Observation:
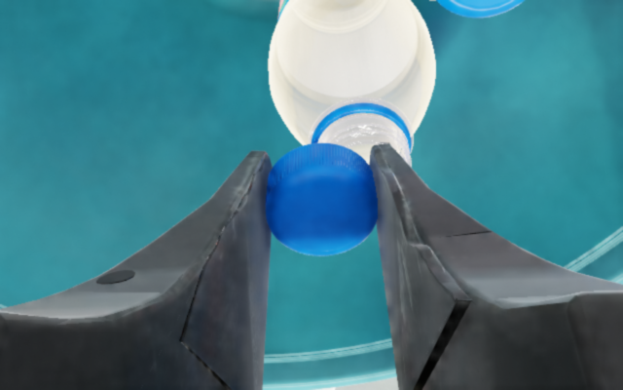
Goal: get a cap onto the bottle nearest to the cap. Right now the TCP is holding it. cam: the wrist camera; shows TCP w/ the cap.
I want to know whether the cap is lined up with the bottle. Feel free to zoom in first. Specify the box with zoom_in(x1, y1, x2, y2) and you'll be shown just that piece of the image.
zoom_in(150, 0, 480, 330)
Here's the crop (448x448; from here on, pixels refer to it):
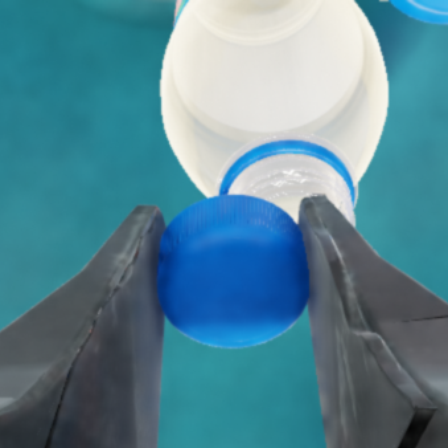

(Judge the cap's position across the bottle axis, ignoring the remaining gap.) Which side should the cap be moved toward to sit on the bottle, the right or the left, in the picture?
right

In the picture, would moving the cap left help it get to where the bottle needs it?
No
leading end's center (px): [232, 256]
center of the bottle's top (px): [292, 239]
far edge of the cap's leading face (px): [238, 311]
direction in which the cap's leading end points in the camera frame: [-0.02, -0.61, 0.79]
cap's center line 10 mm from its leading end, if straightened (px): [233, 289]
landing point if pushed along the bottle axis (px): [231, 244]
